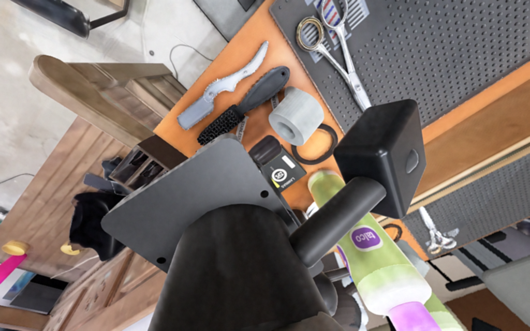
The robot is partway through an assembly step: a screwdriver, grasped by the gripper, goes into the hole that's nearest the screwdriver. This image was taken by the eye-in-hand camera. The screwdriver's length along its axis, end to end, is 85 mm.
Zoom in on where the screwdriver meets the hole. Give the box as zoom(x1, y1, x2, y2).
zoom(240, 90, 340, 190)
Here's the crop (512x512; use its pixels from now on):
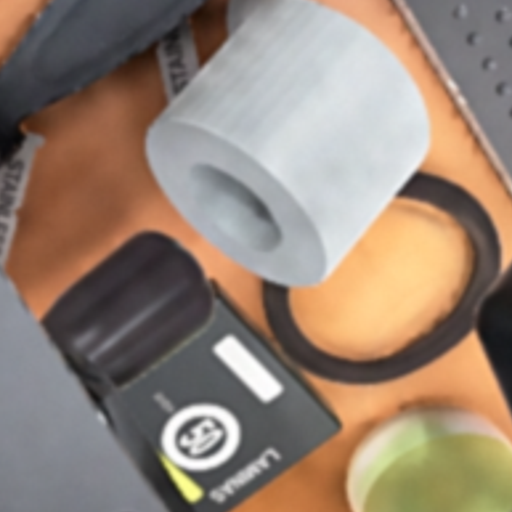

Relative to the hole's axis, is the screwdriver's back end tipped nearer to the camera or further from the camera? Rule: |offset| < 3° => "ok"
ok

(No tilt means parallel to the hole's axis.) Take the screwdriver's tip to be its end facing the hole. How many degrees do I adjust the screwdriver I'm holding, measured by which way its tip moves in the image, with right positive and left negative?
-11°

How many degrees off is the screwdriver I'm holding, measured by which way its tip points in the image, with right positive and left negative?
11°

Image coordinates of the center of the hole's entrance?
x=233, y=209

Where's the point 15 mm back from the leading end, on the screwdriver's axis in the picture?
x=134, y=308

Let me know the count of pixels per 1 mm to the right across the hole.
4.6

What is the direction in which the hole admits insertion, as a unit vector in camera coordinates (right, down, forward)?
[0.64, -0.75, 0.17]

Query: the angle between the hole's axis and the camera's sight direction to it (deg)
67°

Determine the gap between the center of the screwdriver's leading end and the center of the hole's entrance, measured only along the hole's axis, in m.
0.017 m

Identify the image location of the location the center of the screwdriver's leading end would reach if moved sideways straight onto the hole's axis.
x=185, y=264

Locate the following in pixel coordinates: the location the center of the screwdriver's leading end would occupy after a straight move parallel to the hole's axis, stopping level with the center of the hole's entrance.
x=236, y=211

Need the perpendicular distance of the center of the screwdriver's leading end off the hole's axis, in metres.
0.001 m
